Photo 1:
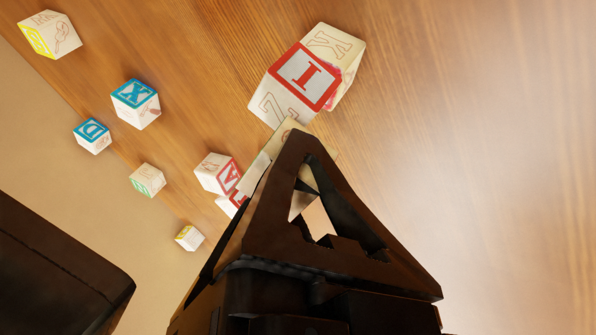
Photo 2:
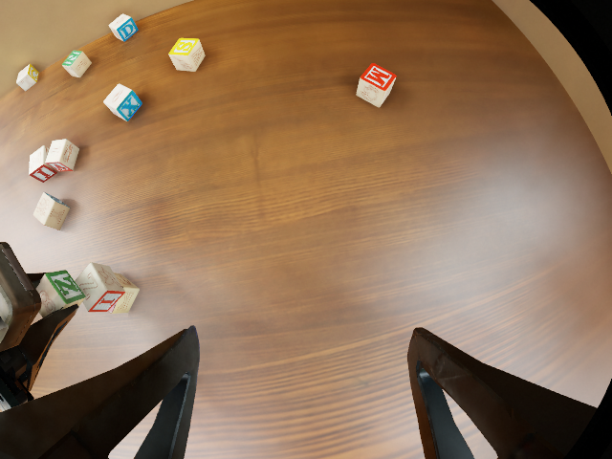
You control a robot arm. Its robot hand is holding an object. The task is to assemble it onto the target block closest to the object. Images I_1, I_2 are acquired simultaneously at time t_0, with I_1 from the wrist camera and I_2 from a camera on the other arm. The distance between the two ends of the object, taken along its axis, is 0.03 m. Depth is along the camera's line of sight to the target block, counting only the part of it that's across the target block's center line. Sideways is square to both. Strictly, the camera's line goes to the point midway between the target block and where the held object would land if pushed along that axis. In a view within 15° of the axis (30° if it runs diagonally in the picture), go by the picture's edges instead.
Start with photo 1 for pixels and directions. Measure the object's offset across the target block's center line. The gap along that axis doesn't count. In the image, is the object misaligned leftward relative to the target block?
No
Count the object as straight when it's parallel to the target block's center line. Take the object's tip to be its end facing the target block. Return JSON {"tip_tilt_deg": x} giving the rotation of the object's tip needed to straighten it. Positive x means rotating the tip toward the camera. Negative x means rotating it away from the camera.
{"tip_tilt_deg": 13.7}
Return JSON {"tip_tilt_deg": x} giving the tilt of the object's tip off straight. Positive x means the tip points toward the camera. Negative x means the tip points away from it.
{"tip_tilt_deg": -13.7}
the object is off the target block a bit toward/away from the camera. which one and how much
away, 8 mm
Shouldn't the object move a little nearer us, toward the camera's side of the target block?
Yes
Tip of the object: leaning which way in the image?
Left
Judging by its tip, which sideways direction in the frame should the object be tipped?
Right
